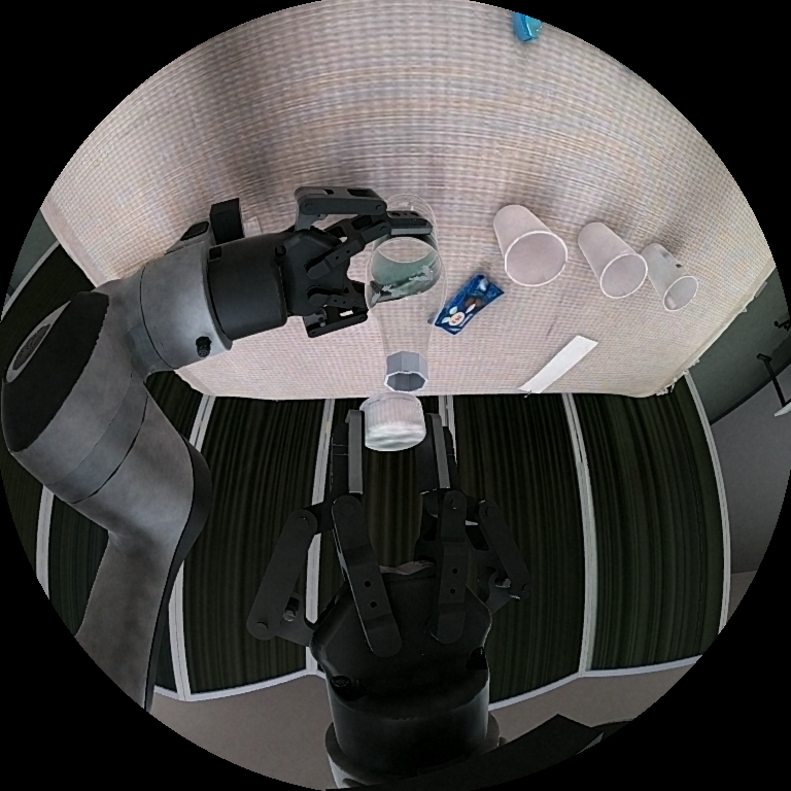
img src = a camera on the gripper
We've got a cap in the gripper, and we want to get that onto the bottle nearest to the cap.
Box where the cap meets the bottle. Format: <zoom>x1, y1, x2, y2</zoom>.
<zoom>300, 300, 460, 460</zoom>
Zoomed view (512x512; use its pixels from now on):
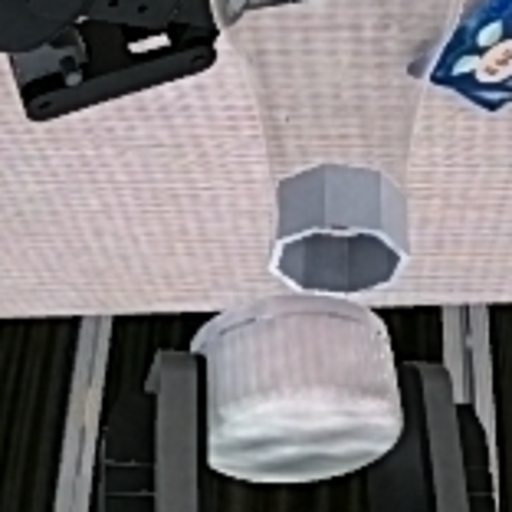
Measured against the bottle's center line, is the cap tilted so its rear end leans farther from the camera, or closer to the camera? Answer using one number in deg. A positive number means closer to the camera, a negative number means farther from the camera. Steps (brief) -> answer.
Leading end at (289,348)
10 mm back along its center line: (295,405)
If it were straight, that would be at (287,407)
The difference has a component of 1.9 px closer to the camera
At about 2.45 px/mm, that's 1.9 / 2.45 = 0.8 mm
Its rear end leans asin(0.8 / 10) = 5° that way, so its leading end points farther from the camera
So: 5
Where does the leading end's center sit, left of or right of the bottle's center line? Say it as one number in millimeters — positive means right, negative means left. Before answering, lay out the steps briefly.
Leading end at (289,348), bottle at (337,263)
Gap along the axis ≈ 23.6 mm
Pushed straight on, it lands at (293,224)
Its miss has a component of 45.0 px left
Scale that way ≈ 5.65 px/mm
Offset = 45.0 / 5.65 = 8.0 mm
So: -8.0
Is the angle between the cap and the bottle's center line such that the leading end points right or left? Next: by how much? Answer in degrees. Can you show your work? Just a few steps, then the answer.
Leading end at (289,348)
10 mm back along its center line: (295,405)
If it were straight, that would be at (287,407)
The difference has a component of 7.9 px right
At about 6.55 px/mm, that's 7.9 / 6.55 = 1.2 mm
Its rear end leans asin(1.2 / 10) = 7° that way, so its leading end points left
So: Left, 7°
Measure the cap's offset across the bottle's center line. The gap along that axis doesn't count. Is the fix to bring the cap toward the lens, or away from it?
Away from the lens, 12.5 mm.
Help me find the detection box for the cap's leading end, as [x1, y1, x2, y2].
[190, 293, 386, 394]
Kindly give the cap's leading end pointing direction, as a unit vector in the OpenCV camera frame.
[-0.10, -0.83, 0.54]
